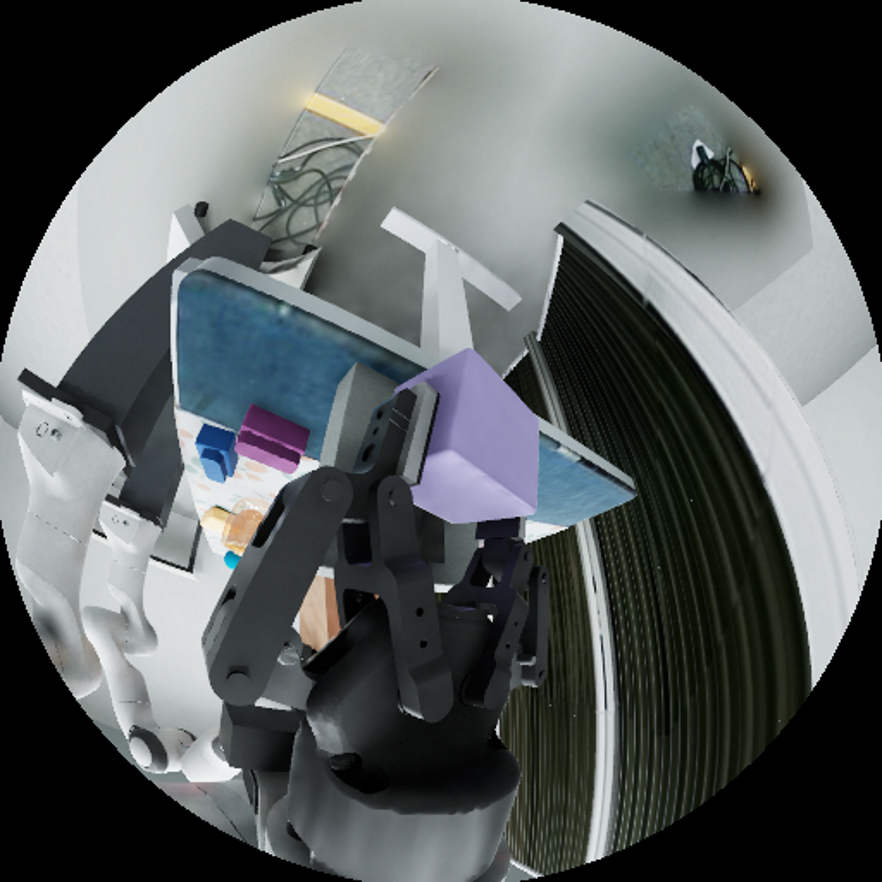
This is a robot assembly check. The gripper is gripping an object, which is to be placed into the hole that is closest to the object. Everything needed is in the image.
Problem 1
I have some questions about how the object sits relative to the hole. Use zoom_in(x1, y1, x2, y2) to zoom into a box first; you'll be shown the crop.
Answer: zoom_in(270, 320, 560, 610)
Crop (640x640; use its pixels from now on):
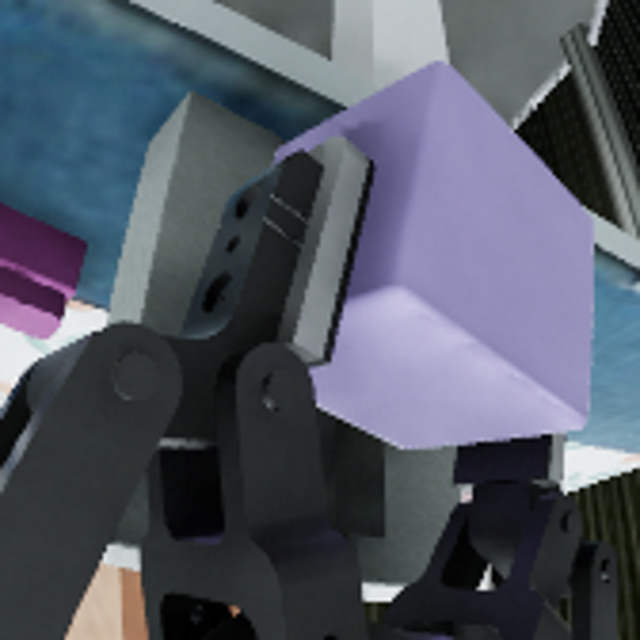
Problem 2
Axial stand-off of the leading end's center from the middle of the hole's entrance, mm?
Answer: 37.6 mm
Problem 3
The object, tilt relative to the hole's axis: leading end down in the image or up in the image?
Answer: Up
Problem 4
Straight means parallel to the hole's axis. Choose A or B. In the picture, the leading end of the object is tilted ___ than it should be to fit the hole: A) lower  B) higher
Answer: B
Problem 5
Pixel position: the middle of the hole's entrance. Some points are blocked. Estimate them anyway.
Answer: (299, 430)
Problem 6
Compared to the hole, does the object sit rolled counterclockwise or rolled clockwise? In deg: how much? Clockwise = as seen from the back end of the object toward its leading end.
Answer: Clockwise, 6.3 deg
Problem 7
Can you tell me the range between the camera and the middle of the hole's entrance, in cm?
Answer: 17.4 cm
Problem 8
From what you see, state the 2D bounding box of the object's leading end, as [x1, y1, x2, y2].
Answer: [205, 152, 434, 451]
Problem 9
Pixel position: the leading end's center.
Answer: (339, 306)
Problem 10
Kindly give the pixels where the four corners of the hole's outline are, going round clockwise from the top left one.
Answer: (210, 310), (382, 373), (386, 539), (190, 502)
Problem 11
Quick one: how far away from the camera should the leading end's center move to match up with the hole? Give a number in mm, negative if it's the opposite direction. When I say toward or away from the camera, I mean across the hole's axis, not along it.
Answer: 5.0
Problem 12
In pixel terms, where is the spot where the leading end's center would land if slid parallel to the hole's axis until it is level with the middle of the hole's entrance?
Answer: (246, 366)
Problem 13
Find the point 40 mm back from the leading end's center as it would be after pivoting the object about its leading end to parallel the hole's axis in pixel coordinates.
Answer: (481, 215)
